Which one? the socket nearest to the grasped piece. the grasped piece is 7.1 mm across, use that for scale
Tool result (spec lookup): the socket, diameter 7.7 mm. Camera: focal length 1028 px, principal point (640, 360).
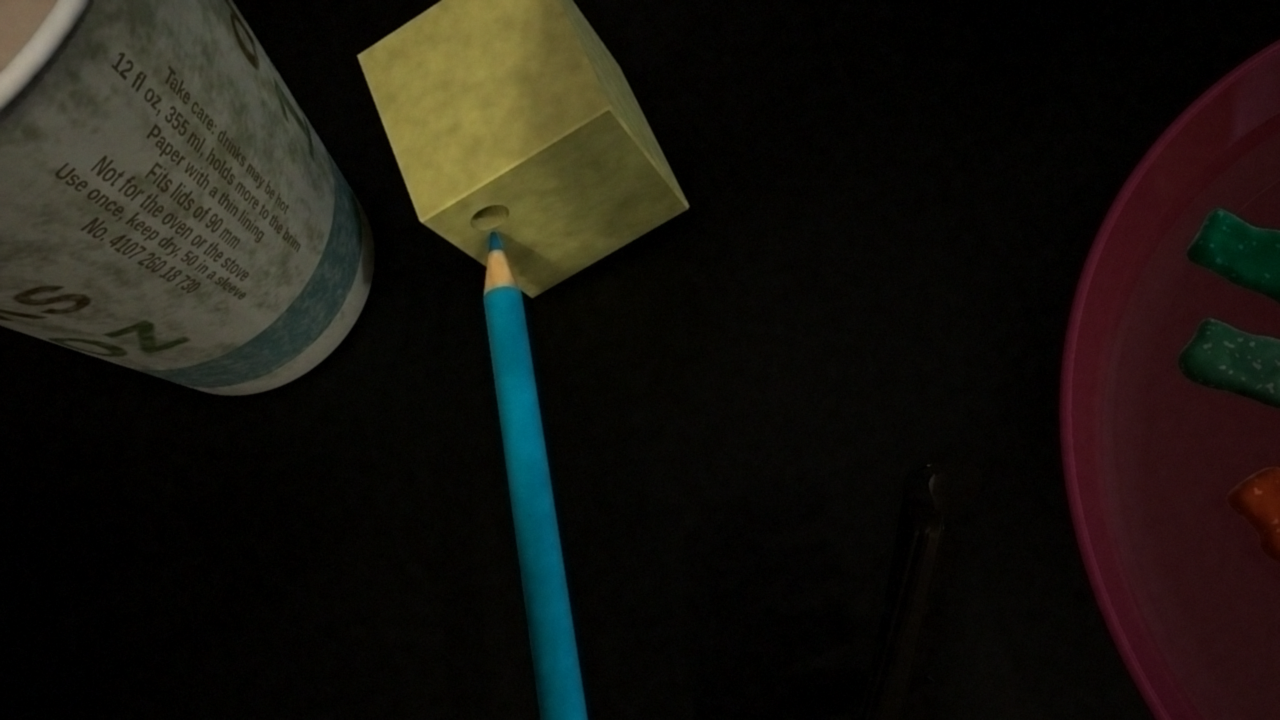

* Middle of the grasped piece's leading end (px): (493, 232)
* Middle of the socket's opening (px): (489, 217)
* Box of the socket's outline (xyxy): [470, 204, 509, 229]
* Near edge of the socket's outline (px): (485, 207)
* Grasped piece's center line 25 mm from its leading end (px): (509, 344)
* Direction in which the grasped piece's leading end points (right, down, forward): [-0.18, -0.88, 0.45]
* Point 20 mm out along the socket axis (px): (525, 305)

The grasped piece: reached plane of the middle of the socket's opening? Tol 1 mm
Yes
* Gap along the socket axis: 1 mm
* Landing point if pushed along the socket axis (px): (492, 229)
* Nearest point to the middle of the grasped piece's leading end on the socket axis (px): (491, 220)

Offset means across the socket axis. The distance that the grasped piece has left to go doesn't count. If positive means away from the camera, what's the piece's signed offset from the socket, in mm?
+4 mm

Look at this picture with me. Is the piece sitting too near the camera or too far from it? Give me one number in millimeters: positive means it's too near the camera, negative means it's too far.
-4 mm

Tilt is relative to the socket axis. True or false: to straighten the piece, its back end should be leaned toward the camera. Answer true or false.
false

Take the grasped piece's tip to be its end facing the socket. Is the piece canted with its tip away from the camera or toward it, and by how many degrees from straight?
Tip away from the camera, 5°

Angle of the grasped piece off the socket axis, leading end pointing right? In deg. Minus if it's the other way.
11

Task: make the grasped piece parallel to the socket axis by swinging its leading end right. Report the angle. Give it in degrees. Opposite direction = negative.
-11
